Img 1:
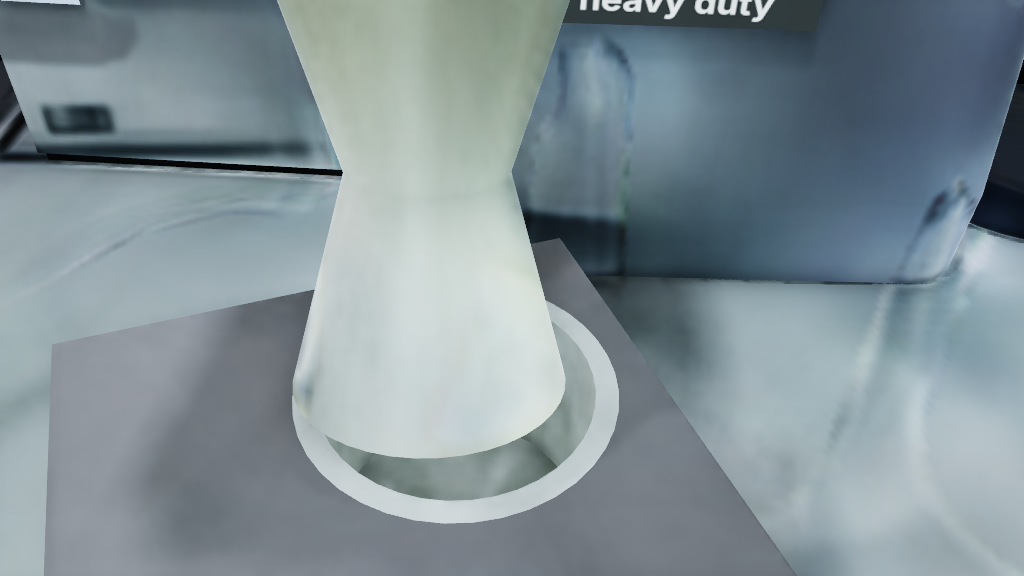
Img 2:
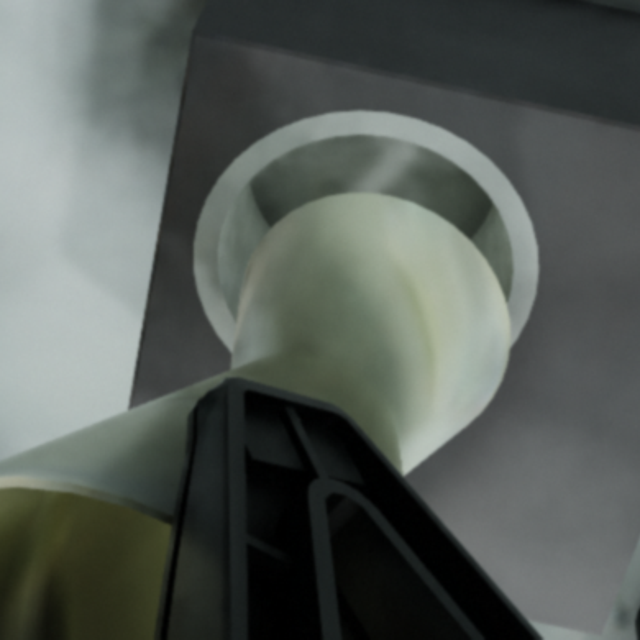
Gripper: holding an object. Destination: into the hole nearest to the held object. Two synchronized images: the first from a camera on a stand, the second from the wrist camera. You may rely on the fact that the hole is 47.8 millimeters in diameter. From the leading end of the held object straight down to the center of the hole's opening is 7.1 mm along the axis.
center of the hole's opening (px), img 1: (457, 384)
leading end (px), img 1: (430, 374)
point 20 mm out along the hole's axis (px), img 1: (456, 297)
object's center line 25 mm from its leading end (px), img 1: (429, 232)
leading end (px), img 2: (371, 324)
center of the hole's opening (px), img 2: (364, 269)
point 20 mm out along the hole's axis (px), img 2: (358, 338)
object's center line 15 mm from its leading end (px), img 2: (347, 366)
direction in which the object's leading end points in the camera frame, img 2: [0.28, -0.26, 0.93]
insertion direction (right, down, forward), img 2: [0.08, -0.39, 0.92]
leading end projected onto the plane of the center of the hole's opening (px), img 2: (372, 300)
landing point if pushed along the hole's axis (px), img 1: (432, 403)
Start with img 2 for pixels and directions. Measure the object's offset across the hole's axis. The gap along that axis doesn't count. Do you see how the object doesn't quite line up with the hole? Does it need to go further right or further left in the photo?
It needs to go further left.
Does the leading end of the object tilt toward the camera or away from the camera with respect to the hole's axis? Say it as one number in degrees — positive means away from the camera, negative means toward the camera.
7
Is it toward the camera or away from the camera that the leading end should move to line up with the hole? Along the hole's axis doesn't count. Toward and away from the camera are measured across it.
toward
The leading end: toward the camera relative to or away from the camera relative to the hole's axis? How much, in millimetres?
5.7 mm away
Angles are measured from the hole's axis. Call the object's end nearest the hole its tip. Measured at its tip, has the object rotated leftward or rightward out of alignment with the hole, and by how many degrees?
Rightward, 12°
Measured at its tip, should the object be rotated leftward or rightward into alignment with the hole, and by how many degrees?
Leftward, 12°
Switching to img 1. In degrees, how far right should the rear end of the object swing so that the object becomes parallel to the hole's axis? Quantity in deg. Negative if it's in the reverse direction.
-1
